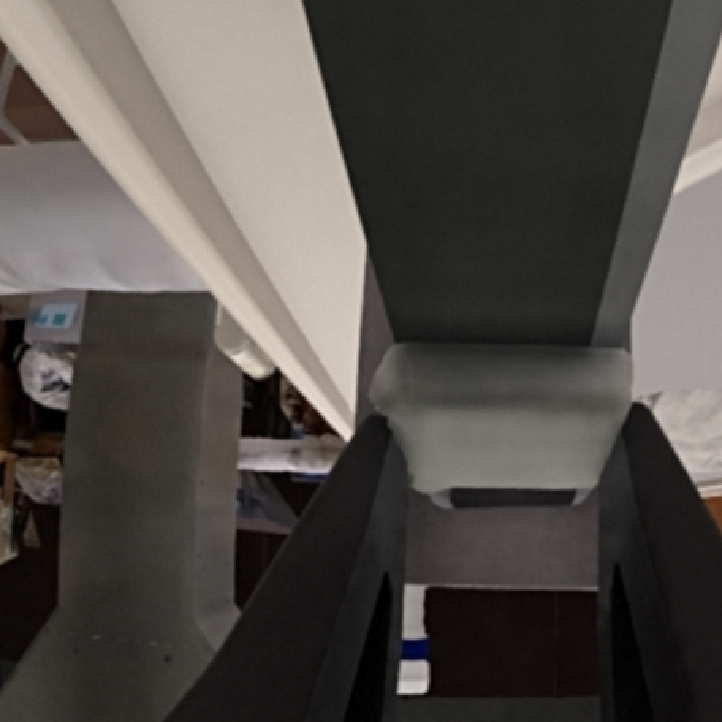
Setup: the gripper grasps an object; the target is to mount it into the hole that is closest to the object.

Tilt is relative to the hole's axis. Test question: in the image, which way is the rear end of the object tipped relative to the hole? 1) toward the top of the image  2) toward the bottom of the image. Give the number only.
1
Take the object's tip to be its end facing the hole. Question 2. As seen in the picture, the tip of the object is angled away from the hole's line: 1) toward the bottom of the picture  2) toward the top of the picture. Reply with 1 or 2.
1
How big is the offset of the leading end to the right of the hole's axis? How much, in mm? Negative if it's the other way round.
0
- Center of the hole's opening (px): (510, 480)
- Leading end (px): (506, 470)
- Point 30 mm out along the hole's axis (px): (506, 462)
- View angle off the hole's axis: 4 degrees
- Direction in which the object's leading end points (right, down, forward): [-0.03, 0.34, 0.94]
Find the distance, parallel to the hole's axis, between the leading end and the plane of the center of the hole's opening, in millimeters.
Unclear from nearly end-on: about 18 to 30 mm. A look from the side would settle it.
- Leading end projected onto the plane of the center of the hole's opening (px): (509, 482)
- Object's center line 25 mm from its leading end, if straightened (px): (500, 447)
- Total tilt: 12 degrees
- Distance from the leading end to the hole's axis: 0 mm
